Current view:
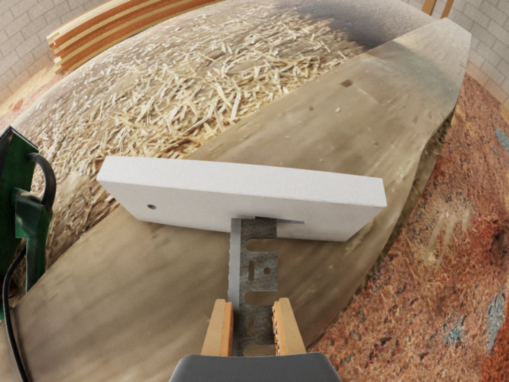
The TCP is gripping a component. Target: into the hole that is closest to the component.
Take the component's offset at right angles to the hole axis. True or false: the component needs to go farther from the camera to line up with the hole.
True
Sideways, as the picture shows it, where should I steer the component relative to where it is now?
Further right
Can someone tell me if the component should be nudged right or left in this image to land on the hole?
It should be nudged right.
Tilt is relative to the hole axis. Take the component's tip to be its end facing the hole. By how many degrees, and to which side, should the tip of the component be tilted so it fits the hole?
5° to the right
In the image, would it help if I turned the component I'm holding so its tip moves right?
Yes
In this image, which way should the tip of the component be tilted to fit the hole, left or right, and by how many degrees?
Right, 5 degrees
